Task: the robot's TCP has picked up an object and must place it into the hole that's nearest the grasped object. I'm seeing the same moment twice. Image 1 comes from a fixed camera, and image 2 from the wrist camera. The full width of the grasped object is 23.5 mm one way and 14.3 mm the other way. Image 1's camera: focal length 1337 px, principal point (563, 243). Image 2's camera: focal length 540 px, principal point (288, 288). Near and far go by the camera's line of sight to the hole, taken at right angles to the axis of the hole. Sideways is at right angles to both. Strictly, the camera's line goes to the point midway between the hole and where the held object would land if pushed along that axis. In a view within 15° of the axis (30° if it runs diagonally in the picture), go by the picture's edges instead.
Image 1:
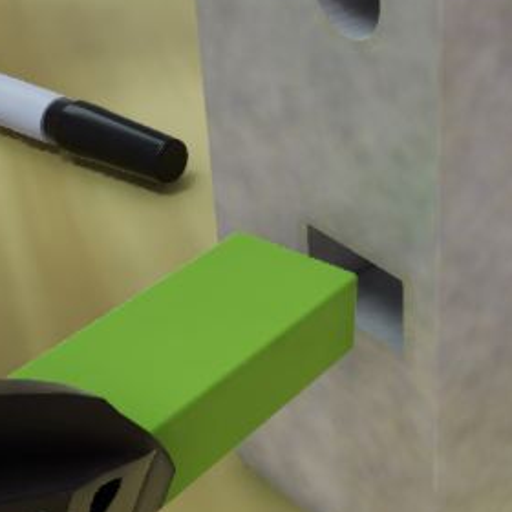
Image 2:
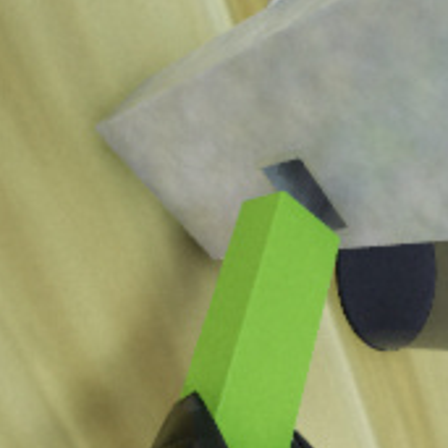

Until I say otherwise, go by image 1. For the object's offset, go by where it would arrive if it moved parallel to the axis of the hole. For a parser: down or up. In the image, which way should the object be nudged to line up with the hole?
down
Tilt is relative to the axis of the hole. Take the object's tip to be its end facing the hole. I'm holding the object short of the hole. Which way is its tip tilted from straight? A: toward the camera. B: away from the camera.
B
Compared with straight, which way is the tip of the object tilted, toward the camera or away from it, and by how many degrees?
Away from the camera, 15°
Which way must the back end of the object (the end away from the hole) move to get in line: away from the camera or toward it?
Away from the camera
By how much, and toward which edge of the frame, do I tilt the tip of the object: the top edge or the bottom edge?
7° toward the bottom edge
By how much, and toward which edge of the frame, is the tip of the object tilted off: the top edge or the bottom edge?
7° toward the top edge
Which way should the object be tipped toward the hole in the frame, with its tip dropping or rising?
dropping
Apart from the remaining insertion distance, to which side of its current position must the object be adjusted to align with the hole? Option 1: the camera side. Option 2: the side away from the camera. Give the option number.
2
